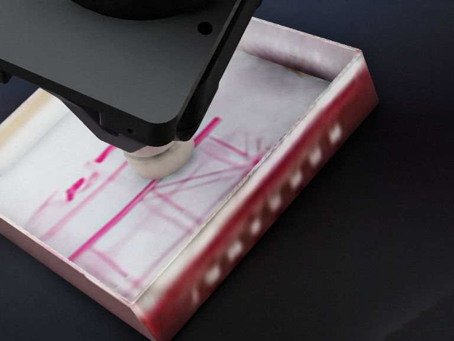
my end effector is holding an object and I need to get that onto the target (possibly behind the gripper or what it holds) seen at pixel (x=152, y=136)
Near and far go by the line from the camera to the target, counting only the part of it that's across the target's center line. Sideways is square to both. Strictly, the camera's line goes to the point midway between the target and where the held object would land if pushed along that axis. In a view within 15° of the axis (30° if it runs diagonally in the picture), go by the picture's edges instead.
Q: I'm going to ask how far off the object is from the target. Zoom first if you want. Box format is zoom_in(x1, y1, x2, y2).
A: zoom_in(70, 80, 180, 190)
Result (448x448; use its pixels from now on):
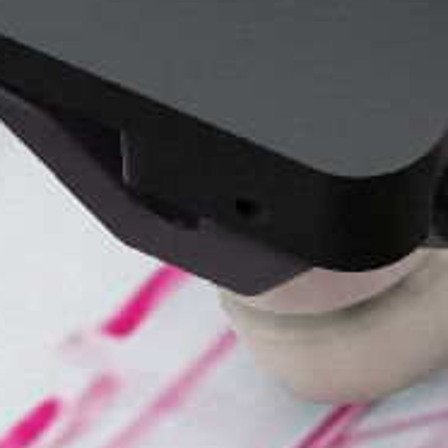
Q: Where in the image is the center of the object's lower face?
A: x=318, y=196
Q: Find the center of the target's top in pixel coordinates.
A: x=339, y=229
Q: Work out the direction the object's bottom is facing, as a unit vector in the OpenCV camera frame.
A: [0.15, 0.51, 0.85]
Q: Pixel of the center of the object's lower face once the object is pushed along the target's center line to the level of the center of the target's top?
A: x=342, y=236
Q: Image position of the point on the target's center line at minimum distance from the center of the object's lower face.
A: x=314, y=189
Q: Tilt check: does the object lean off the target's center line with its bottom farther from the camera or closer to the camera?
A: Farther
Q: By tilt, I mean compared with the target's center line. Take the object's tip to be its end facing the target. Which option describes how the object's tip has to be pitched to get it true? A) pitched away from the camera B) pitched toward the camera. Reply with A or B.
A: B
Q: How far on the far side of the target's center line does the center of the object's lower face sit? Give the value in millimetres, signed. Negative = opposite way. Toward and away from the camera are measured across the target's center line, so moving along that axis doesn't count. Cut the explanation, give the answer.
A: -1
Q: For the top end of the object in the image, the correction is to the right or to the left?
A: left
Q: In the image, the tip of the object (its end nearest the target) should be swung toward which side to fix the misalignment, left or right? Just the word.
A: right
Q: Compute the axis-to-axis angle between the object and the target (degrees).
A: 17
